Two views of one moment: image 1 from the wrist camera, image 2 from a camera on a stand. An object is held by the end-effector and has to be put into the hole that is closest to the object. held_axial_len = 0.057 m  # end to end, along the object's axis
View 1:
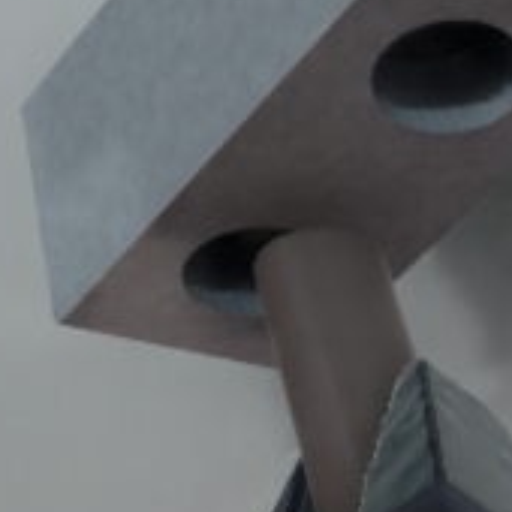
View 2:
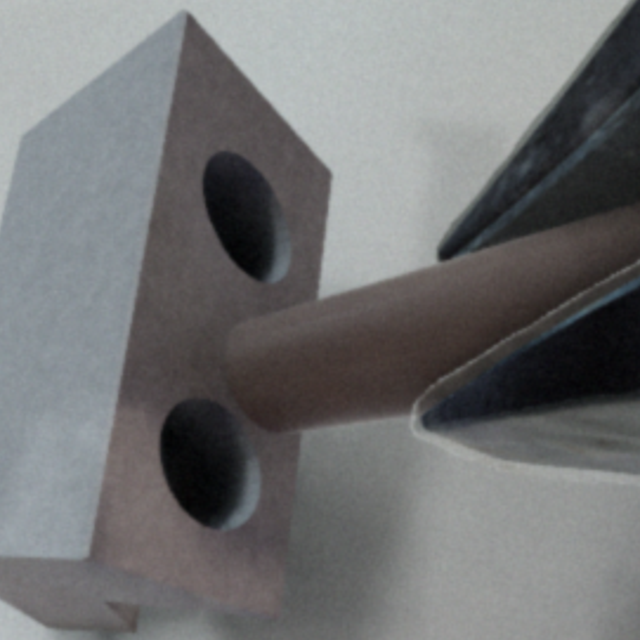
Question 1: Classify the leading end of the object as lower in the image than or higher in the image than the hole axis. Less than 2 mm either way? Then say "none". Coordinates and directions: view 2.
higher
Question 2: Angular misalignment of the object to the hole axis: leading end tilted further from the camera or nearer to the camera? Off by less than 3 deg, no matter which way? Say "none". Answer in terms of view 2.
none
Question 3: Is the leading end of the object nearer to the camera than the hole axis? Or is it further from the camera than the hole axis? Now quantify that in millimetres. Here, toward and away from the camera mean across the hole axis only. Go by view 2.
further, 3.5 mm
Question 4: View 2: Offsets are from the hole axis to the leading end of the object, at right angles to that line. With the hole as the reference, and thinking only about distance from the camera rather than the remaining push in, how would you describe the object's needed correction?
Closer to the camera
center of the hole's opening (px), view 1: (259, 273)
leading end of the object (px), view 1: (319, 263)
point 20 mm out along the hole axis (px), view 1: (304, 427)
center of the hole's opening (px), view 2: (213, 464)
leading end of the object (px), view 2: (263, 380)
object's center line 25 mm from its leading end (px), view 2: (513, 326)
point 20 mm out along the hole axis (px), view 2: (381, 447)
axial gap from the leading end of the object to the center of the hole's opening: 6.0 mm
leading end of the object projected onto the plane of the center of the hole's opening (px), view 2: (221, 389)
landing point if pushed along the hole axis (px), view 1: (305, 220)
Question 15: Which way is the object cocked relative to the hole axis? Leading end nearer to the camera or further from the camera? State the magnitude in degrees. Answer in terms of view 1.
further, 1 deg
